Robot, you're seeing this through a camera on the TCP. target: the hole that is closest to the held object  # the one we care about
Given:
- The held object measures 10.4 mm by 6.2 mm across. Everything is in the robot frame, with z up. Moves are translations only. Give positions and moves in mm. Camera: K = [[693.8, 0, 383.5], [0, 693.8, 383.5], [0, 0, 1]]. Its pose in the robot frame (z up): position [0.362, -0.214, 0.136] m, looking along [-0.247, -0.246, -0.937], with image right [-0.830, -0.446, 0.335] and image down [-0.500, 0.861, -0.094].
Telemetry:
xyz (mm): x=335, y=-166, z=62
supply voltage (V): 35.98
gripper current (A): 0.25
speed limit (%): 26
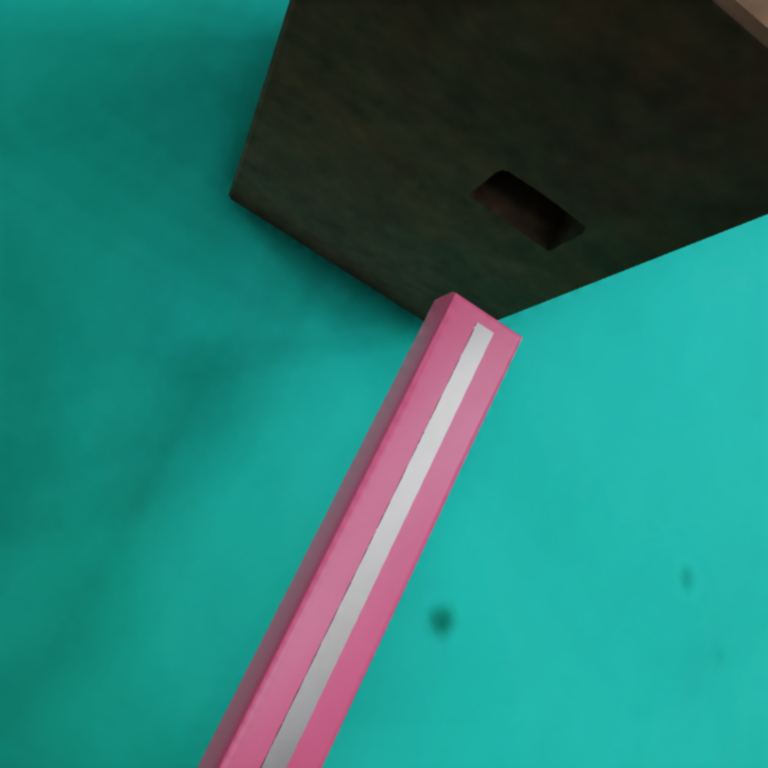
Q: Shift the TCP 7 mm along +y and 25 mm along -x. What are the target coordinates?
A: x=310, y=-159, z=62
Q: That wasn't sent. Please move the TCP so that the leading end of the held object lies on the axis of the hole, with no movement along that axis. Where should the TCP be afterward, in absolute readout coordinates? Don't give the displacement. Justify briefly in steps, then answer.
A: Now at x=335, y=-166, z=62
Move by x=-1, y=0, z=-5
x: 335 - 1 = 334
y: -166 + 0 = -166
z: 62 - 5 = 57
Final answer: x=334, y=-166, z=57
